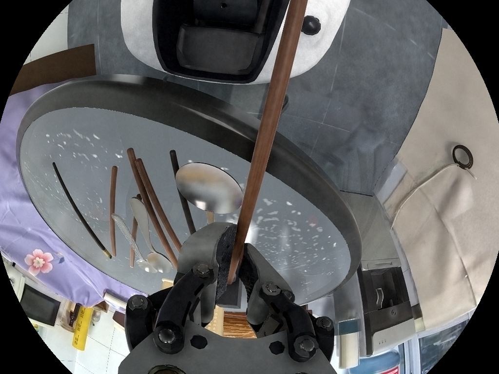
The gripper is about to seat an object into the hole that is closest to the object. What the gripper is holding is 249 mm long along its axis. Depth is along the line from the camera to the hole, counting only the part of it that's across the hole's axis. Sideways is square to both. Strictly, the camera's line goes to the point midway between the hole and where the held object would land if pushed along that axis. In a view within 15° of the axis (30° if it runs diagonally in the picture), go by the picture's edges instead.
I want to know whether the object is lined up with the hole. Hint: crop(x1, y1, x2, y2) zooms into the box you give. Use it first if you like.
crop(190, 220, 290, 320)
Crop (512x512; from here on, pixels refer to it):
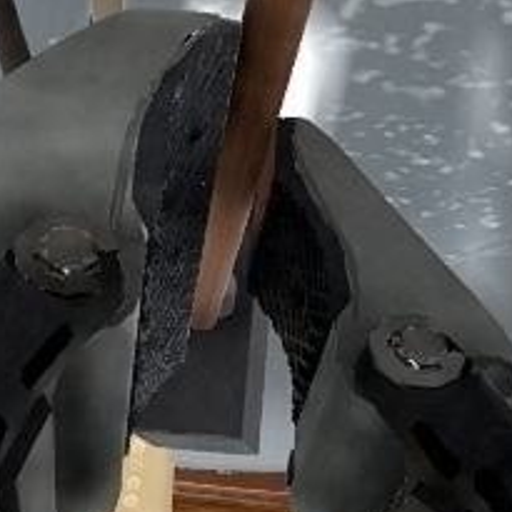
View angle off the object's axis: 21°
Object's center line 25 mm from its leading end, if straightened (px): (169, 270)
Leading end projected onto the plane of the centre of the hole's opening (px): (201, 318)

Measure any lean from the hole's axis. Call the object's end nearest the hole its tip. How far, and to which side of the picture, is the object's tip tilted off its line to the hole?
16° to the left

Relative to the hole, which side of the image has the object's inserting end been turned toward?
Left
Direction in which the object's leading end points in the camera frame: [-0.18, 0.77, 0.61]
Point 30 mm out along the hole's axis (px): (178, 239)
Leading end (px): (197, 313)
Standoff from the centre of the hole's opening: 4 mm

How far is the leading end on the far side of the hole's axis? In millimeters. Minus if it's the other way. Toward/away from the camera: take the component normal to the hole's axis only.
-4

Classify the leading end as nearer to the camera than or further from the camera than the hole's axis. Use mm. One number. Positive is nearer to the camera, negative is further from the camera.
4
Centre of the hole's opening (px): (210, 293)
